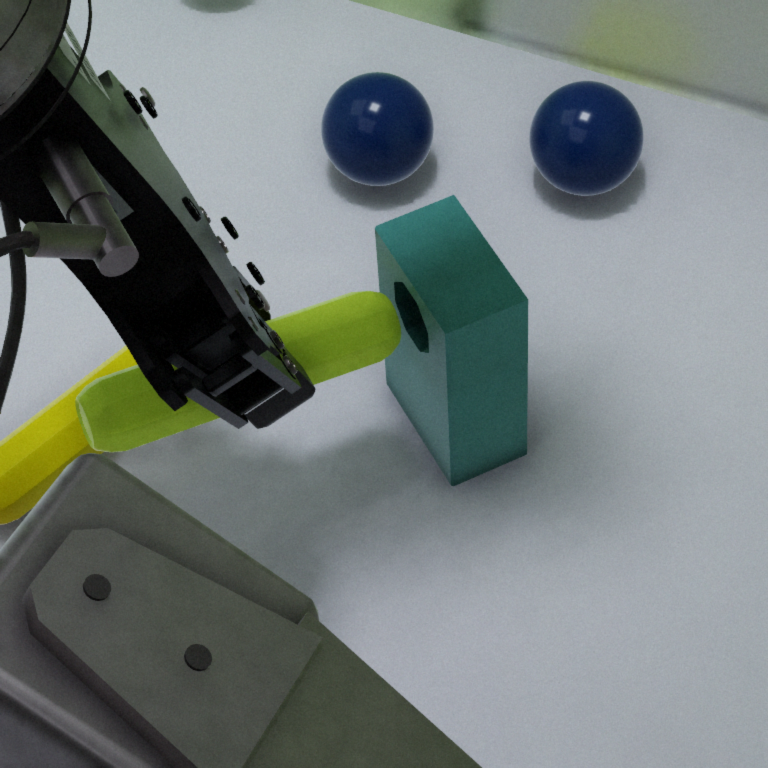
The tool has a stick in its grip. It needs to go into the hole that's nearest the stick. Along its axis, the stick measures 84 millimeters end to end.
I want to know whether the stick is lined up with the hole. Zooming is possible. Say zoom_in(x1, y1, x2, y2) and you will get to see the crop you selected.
zoom_in(230, 210, 480, 460)
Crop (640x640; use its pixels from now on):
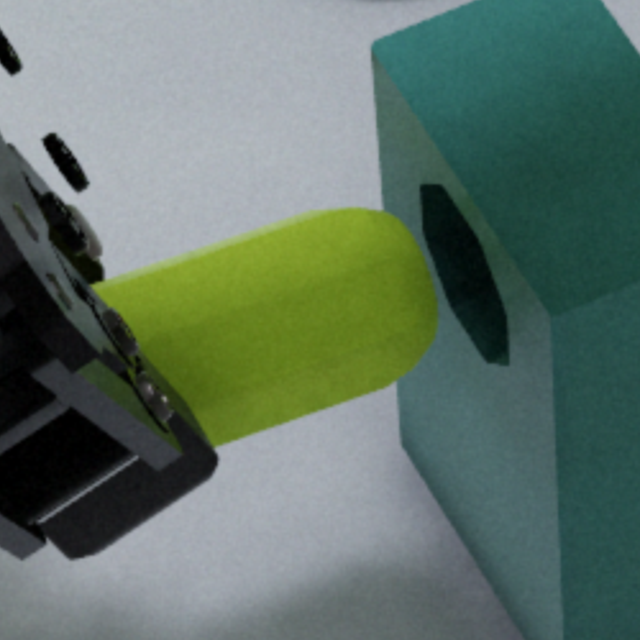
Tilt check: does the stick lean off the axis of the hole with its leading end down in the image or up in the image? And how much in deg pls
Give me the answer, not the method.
3 degrees down
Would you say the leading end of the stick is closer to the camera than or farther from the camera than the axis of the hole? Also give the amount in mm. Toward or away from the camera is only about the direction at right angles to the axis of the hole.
3 mm farther
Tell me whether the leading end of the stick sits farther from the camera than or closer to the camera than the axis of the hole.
farther
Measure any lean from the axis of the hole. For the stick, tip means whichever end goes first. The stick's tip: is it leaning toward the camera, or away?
away
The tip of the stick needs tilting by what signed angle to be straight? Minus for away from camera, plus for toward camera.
+3°
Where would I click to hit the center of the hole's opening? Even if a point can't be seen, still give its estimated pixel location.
(464, 274)
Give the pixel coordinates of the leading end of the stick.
(410, 277)
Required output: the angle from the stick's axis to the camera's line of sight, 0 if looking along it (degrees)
72
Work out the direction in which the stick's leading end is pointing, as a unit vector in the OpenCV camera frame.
[0.90, -0.32, 0.29]
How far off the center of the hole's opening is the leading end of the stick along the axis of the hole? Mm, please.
5 mm
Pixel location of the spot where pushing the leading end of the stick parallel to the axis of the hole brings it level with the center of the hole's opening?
(451, 260)
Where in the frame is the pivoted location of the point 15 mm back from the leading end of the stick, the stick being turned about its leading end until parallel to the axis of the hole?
(277, 332)
